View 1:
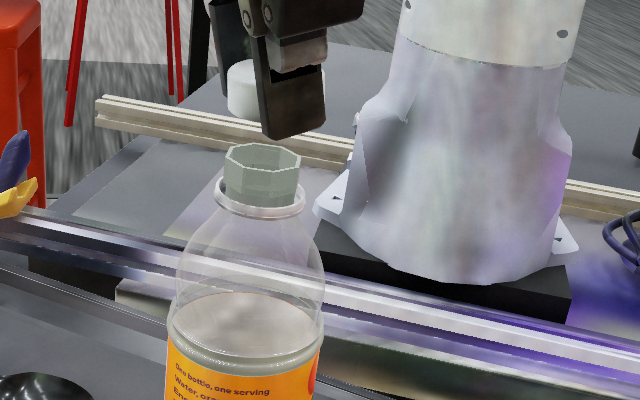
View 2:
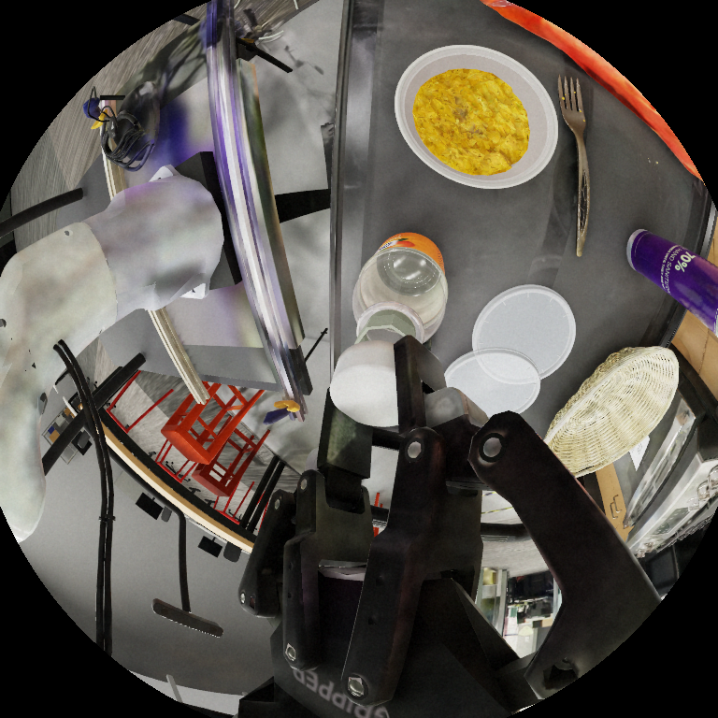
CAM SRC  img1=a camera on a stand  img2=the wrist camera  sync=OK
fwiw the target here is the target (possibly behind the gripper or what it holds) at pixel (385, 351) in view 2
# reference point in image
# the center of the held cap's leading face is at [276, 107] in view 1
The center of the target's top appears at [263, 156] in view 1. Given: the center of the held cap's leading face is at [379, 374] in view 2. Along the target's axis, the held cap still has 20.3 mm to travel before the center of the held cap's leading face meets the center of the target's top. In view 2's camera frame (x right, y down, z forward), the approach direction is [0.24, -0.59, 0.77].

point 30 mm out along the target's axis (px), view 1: [272, 78]
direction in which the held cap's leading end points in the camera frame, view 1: [-0.04, 0.90, 0.44]
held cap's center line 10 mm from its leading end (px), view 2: [376, 393]
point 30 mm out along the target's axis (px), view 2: [371, 396]
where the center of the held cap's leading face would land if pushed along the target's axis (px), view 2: [387, 346]
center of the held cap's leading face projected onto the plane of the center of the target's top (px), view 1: [270, 159]
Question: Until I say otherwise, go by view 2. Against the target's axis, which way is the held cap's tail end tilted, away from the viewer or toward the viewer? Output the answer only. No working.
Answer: away
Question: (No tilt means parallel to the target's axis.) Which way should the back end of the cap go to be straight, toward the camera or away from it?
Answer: Toward the camera, by 4°.
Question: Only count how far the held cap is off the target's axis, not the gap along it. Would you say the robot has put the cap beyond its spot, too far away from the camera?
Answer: No
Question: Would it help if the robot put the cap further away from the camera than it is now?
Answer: Yes
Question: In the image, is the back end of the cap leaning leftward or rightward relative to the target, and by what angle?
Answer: Rightward, 4°
